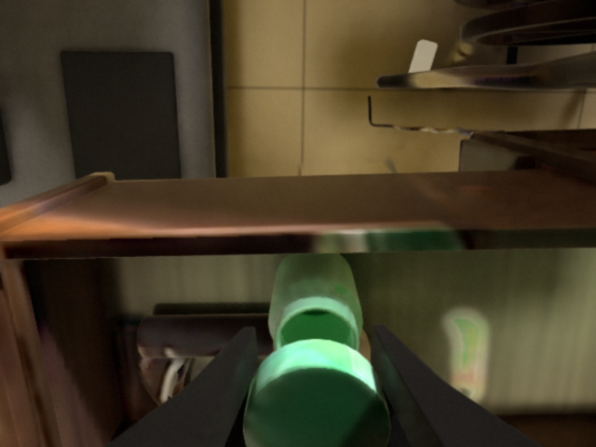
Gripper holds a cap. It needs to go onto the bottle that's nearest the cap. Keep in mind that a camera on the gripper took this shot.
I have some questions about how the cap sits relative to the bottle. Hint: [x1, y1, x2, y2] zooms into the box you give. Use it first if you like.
[180, 127, 500, 447]
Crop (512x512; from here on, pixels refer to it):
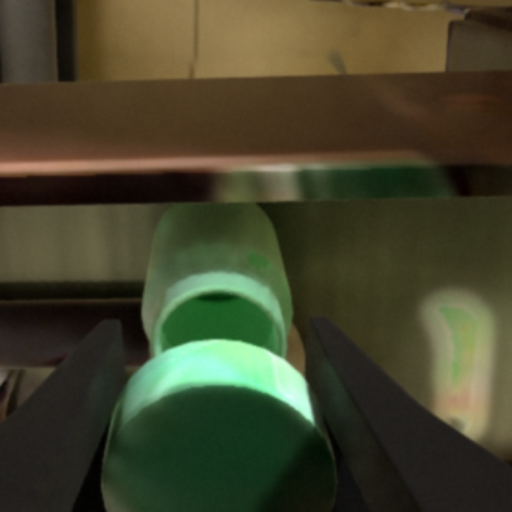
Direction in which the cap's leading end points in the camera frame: [0.01, -0.27, 0.96]
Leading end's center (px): [216, 432]
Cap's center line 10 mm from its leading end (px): [218, 482]

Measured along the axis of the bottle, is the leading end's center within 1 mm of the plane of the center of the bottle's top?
No

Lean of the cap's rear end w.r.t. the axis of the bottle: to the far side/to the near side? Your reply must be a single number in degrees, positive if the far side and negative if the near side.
-1
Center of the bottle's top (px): [218, 349]
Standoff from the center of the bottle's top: 30 mm
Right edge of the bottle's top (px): [287, 348]
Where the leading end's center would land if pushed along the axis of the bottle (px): [214, 324]

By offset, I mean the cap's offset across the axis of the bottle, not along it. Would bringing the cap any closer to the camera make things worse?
Yes

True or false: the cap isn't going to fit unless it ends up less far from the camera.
False
